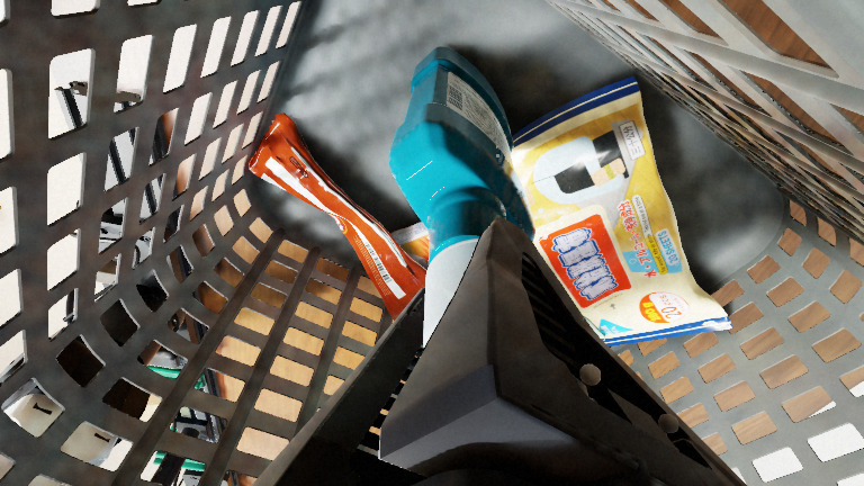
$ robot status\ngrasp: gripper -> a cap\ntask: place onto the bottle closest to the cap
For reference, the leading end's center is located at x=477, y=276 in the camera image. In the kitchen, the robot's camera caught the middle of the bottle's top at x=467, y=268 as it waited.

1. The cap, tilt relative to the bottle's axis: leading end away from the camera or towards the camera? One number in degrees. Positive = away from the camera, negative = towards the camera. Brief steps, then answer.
If it were straight, the cap would be seen about 43° from end-on
It's seen about 46° from end-on
Its tail end leans 46 - 43 = 3° away from the camera, so its leading end points towards the camera
Answer: -3
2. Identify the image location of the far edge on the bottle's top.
x=469, y=297
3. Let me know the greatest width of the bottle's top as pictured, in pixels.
80
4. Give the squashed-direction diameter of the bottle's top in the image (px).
60
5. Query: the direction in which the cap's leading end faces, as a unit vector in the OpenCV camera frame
[0.01, -0.66, 0.75]
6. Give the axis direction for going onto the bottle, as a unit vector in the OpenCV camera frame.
[0.05, -0.61, 0.79]
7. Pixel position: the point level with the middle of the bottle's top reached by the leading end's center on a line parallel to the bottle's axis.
x=477, y=269
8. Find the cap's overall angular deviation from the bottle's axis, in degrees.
4
